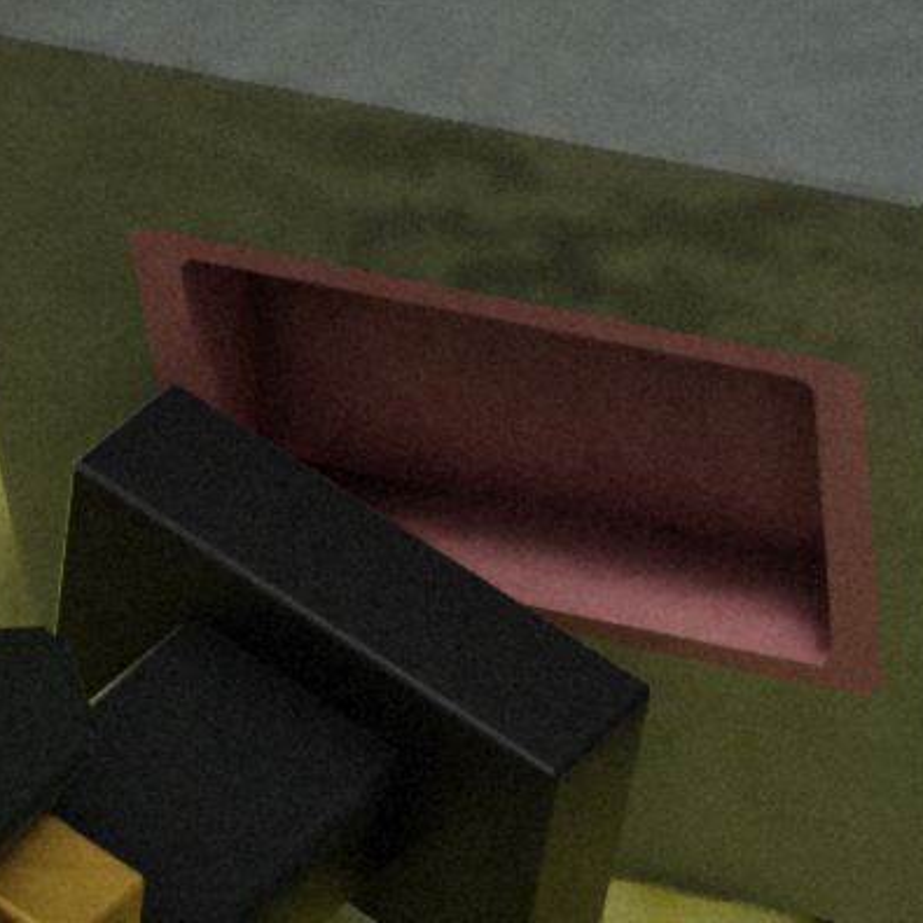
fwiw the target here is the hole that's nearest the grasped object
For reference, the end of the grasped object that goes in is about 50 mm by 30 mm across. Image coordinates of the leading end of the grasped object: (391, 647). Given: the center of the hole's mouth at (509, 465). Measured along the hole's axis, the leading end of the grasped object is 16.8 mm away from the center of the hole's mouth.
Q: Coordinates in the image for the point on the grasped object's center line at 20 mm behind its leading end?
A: (241, 781)

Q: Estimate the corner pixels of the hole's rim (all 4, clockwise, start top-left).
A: (178, 256), (813, 381), (834, 668), (230, 542)

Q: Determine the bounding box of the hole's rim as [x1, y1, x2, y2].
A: [178, 256, 834, 668]

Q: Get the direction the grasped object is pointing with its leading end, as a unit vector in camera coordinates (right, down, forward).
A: [0.57, -0.51, 0.64]

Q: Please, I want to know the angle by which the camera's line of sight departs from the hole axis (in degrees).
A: 51.6

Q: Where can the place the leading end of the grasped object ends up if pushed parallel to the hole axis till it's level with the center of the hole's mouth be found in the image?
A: (460, 504)

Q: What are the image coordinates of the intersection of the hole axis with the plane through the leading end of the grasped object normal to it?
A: (441, 609)

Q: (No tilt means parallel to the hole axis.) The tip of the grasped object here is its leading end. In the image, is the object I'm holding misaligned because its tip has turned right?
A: Yes

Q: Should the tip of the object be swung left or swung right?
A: It should be swung left.

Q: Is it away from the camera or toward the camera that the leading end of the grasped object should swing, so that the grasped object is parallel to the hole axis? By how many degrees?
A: 1.7 degrees toward

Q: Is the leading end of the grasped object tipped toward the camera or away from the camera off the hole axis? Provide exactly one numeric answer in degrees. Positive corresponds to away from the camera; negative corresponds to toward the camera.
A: 1.7

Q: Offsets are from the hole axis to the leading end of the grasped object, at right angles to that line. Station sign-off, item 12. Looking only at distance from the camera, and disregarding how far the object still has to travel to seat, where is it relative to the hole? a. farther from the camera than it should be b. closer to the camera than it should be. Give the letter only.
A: a

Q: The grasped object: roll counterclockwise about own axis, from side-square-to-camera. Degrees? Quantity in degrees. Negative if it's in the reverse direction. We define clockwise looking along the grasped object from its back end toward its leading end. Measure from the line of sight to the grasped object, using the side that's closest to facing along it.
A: 25.2

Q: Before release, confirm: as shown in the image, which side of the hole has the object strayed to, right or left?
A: Left

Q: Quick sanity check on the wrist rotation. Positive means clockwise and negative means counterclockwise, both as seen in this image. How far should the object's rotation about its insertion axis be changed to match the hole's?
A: -10.4°

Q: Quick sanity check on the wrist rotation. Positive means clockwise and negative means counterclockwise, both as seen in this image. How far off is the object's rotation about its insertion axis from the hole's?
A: 10.4°
